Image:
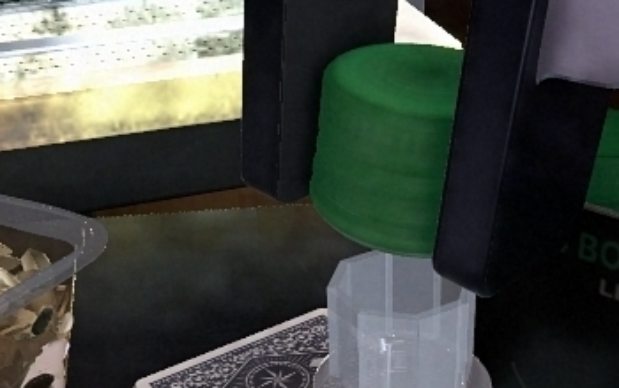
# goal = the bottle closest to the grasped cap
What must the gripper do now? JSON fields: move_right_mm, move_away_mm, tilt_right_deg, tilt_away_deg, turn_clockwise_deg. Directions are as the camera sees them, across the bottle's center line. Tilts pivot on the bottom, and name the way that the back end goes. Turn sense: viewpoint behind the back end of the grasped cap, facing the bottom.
{"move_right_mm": -0.9, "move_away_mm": 3.3, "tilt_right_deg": -7, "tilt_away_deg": 2, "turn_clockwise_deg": 0}
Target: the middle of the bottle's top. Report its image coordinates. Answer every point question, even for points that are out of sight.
[402, 281]
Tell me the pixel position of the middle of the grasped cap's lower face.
[409, 211]
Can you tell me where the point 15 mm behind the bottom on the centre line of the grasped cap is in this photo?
[426, 99]
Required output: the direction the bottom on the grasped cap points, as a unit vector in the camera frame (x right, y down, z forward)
[-0.06, 0.84, 0.53]
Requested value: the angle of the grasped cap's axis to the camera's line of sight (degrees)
62°
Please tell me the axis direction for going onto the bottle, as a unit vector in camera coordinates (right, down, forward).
[0.05, 0.87, 0.49]
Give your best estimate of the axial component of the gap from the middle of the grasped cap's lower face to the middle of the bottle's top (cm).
1.2 cm
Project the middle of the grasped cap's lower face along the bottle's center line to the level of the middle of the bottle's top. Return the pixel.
[408, 293]
